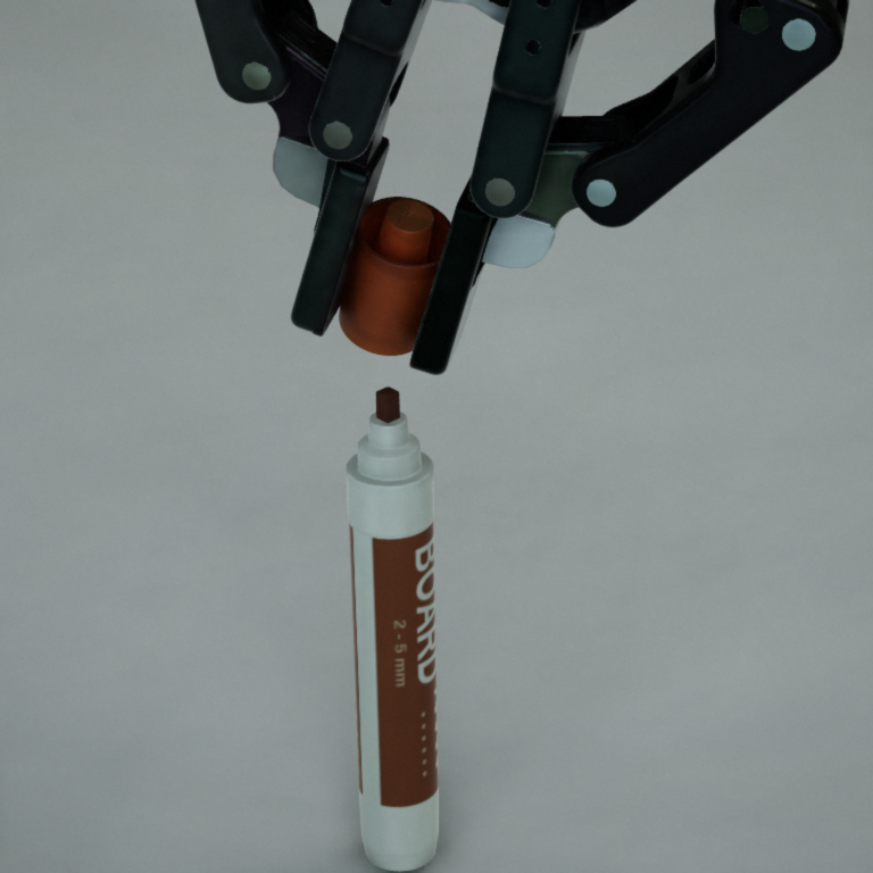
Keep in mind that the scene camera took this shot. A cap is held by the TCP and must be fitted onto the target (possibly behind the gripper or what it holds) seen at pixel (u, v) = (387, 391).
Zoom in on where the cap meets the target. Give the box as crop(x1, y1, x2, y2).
crop(240, 140, 530, 430)
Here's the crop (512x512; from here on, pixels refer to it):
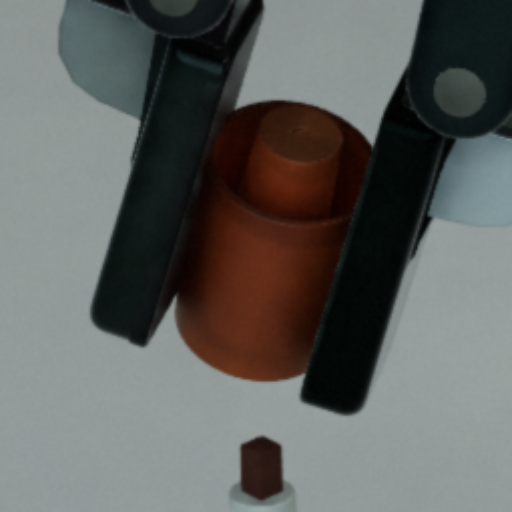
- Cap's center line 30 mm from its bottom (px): (300, 134)
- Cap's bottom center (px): (253, 323)
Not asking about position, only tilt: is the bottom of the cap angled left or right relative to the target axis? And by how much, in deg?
Left, 11°
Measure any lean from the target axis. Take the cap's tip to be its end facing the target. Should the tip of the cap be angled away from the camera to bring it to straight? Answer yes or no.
no
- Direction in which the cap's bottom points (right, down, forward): [-0.18, 0.66, 0.73]
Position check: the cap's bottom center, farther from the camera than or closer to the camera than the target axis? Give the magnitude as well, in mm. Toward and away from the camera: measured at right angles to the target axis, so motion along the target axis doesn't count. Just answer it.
Farther, 0.1 mm
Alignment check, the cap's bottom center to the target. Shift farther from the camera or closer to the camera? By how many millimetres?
Closer, 0.1 mm
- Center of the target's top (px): (260, 444)
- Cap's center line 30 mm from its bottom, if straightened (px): (246, 78)
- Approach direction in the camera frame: [0.02, 0.88, 0.47]
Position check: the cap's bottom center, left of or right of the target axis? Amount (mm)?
Left, 0.4 mm
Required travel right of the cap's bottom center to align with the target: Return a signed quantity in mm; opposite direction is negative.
0.4
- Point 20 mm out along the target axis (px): (256, 285)
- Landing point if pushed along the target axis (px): (257, 443)
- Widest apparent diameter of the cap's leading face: 162 px
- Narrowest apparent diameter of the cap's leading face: 115 px
